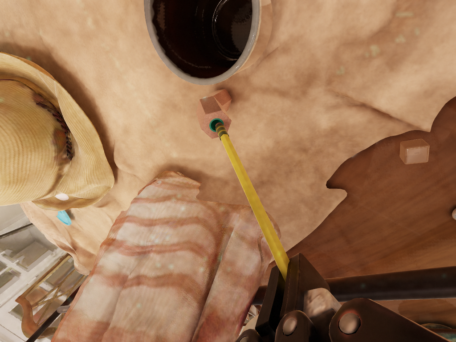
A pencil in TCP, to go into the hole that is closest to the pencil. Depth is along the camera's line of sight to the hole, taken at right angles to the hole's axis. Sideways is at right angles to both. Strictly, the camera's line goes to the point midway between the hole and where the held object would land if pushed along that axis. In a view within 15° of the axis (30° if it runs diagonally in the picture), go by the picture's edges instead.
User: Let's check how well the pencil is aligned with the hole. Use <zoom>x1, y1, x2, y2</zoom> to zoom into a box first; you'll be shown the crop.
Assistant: <zoom>160, 70, 260, 170</zoom>
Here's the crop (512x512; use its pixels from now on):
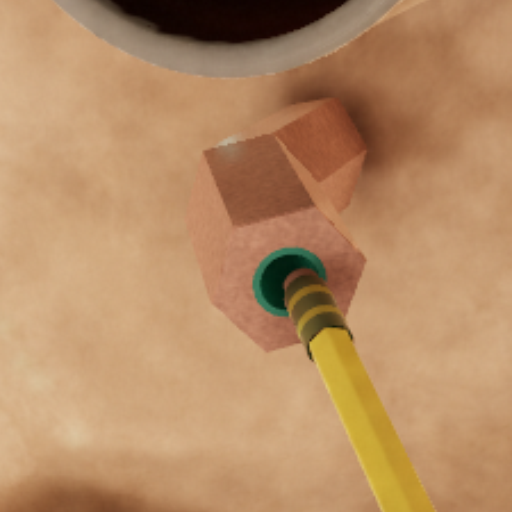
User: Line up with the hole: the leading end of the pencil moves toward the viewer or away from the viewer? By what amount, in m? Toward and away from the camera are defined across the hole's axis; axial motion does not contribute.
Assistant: Away, 0.0001 m
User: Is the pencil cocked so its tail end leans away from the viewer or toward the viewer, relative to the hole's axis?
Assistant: Away
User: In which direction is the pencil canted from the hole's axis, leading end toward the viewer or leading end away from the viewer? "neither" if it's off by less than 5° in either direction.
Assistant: Toward
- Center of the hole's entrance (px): (289, 282)
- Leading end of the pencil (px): (299, 280)
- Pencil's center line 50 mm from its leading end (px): (397, 489)
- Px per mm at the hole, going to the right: 5.9
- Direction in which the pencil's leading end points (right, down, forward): [-0.30, -0.72, 0.63]
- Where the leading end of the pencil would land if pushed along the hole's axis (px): (298, 277)
